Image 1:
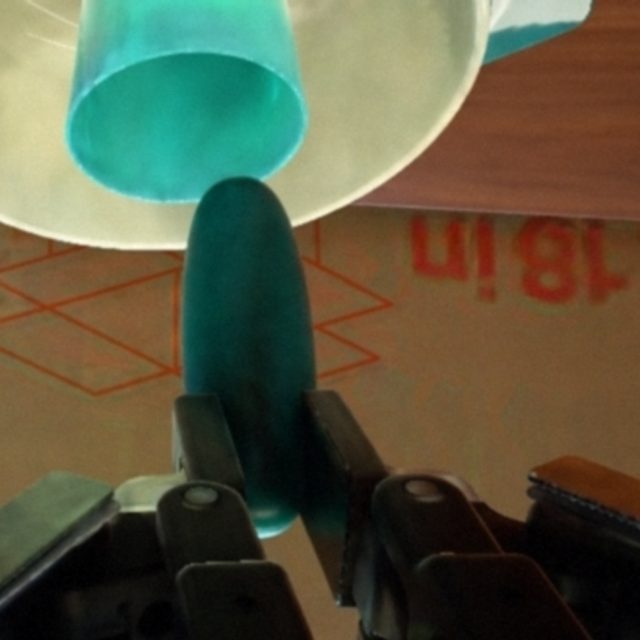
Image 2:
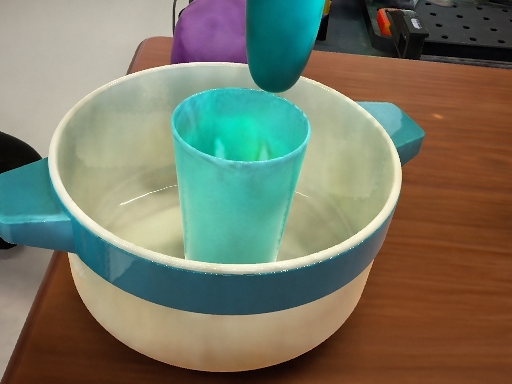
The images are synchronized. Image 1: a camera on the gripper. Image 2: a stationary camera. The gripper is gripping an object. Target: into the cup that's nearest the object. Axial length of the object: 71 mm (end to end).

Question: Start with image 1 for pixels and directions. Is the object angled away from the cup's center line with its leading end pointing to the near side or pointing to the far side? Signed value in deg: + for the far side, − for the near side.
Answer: -1
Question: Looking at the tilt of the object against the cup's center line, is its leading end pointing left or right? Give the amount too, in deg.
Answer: 0°
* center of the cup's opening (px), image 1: (184, 135)
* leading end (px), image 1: (236, 185)
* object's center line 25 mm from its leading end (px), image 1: (242, 299)
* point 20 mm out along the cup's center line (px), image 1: (187, 220)
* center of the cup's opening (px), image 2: (241, 121)
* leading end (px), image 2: (272, 88)
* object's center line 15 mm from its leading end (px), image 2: (277, 47)
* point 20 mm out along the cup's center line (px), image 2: (246, 70)
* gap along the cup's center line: 13.0 mm
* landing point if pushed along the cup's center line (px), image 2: (268, 120)
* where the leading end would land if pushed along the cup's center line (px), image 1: (233, 130)
